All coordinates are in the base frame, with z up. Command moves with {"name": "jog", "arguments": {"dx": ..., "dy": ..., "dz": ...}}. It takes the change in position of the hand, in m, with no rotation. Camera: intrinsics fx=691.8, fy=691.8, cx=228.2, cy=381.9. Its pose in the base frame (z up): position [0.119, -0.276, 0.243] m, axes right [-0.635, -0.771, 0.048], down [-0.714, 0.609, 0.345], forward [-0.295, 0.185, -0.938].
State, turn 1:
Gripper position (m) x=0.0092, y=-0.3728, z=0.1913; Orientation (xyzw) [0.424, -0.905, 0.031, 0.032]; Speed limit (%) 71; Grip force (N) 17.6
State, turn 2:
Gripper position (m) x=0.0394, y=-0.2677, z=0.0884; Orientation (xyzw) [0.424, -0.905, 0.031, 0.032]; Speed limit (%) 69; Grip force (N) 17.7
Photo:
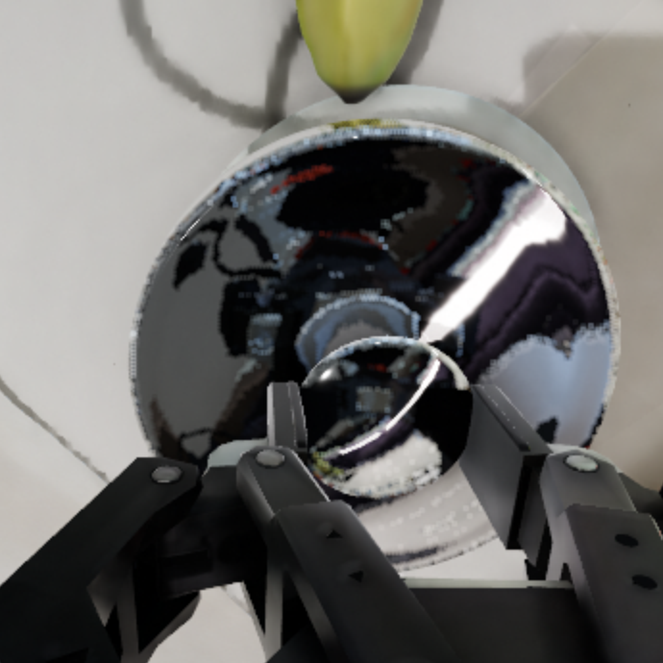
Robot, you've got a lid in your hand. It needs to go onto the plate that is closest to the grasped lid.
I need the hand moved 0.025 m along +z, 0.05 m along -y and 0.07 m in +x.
{"name": "jog", "arguments": {"dx": 0.0700, "dy": -0.0500, "dz": 0.0250}}

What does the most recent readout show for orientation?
[0.424, -0.905, 0.031, 0.032]

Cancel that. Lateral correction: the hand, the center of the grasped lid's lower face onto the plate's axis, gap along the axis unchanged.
{"name": "jog", "arguments": {"dx": -0.0117, "dy": -0.0152, "dz": 0.0000}}
